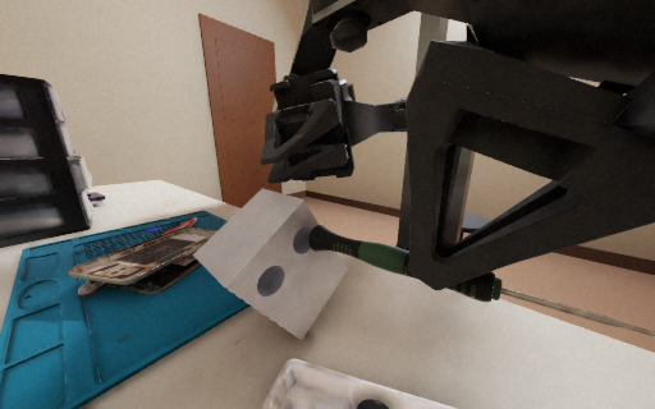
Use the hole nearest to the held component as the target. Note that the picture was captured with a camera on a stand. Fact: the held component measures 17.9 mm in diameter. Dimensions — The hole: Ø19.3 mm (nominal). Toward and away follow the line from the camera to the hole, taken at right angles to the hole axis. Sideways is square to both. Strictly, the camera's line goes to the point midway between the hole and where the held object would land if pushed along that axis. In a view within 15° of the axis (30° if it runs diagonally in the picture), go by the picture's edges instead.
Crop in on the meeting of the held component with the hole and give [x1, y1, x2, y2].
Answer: [270, 170, 420, 320]
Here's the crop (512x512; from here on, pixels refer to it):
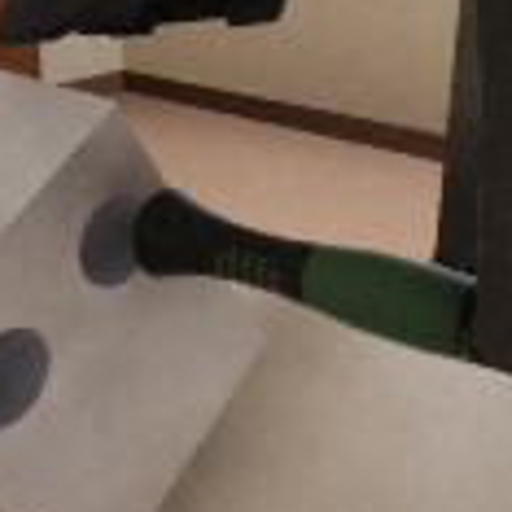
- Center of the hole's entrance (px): (118,240)
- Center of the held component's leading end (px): (156,230)
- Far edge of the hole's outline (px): (148,252)
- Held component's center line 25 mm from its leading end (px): (260,259)
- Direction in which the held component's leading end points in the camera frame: [-0.77, -0.12, 0.62]
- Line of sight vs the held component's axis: 50 degrees
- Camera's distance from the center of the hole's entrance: 15.3 cm
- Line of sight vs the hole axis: 46 degrees
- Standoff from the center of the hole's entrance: 3.5 mm
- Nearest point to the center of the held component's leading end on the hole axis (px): (130,245)
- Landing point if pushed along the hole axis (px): (144,225)
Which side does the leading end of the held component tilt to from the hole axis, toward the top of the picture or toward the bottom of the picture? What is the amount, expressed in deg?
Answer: 5 degrees down
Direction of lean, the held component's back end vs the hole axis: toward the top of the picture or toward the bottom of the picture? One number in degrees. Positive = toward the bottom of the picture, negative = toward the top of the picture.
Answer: -5
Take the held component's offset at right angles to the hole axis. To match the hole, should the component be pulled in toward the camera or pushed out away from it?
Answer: Pulled in
